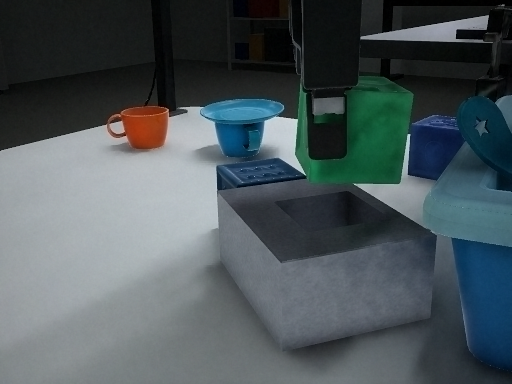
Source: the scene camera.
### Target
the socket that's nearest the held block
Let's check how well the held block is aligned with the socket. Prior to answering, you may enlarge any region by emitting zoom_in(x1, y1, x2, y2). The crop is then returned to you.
zoom_in(250, 10, 480, 240)
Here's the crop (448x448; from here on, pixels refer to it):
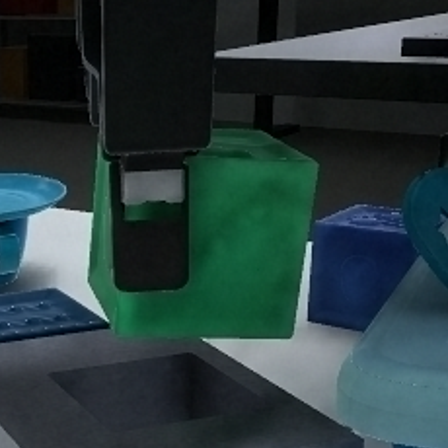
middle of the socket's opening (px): (155,389)
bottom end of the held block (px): (184,310)
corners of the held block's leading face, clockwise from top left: (86,283), (242,286), (294,341), (115,338)
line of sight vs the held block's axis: 72°
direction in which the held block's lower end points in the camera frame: [-0.05, 0.94, 0.35]
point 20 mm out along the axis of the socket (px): (156,330)
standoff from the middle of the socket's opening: 26.0 mm
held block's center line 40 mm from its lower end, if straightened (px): (187,185)
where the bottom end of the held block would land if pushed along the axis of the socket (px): (182,387)

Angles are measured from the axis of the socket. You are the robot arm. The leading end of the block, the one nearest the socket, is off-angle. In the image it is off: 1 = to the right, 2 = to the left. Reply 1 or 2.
2

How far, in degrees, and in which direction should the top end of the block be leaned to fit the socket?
4° to the left

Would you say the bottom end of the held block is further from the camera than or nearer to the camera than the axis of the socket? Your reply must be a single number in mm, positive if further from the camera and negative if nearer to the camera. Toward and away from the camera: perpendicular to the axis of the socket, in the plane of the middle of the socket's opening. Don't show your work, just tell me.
+1.9

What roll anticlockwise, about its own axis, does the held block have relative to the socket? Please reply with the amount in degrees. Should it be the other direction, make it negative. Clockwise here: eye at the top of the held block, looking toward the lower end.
-14

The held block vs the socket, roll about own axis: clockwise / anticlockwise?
clockwise
